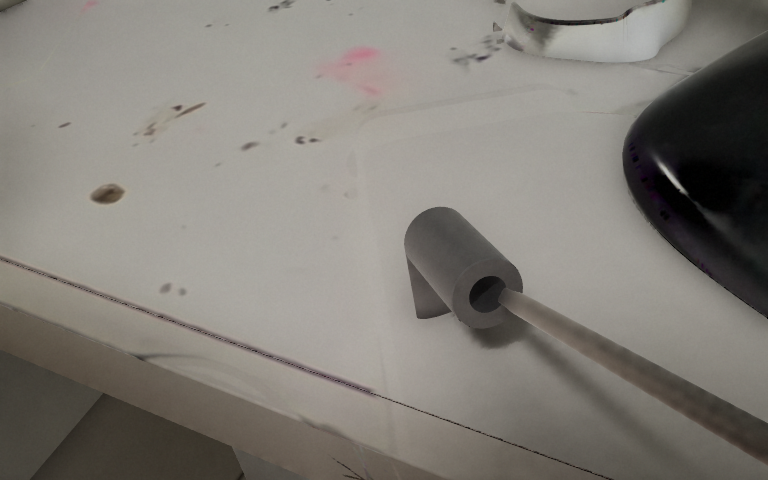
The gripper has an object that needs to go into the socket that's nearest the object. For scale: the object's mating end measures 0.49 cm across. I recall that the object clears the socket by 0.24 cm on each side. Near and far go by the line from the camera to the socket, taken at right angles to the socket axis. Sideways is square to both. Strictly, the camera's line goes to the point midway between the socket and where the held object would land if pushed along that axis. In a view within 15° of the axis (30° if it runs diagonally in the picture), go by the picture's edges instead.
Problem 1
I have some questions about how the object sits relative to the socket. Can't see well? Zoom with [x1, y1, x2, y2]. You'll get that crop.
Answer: [430, 190, 600, 360]
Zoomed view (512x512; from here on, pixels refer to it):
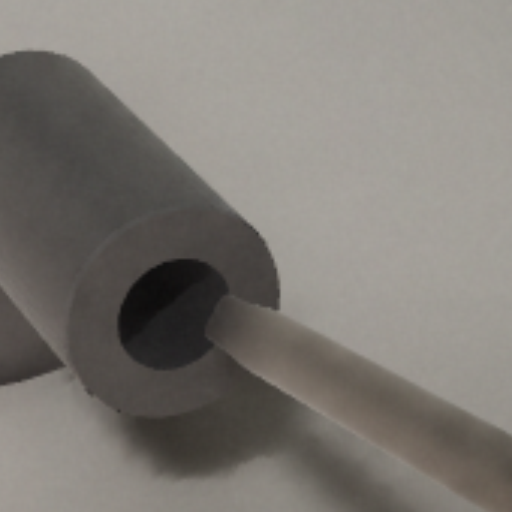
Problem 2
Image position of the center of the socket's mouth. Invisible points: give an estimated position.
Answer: [174, 314]
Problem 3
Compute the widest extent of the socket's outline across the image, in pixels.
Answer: 122 px
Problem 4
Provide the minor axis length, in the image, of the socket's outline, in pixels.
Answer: 100 px
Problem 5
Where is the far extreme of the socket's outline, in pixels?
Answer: [209, 351]
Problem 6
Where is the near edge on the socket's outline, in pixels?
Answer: [139, 277]
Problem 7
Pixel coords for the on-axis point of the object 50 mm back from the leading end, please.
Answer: [500, 473]
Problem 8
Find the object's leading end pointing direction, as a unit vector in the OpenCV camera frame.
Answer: [-0.23, -0.14, 0.96]
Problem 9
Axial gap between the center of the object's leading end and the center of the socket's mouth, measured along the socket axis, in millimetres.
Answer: 5.7 mm
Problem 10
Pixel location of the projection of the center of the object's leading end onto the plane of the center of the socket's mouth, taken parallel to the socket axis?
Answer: [186, 282]
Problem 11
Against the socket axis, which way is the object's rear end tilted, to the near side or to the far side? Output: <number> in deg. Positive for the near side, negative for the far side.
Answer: 14
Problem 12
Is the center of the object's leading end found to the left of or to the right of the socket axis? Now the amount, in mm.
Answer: right, 2.4 mm
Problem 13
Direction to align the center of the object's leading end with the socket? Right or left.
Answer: left
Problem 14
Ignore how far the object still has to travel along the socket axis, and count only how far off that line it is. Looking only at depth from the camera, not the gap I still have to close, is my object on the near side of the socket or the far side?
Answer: It's on the near side.
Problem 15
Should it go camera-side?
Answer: No.
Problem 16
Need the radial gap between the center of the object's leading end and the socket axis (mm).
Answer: 2.8 mm
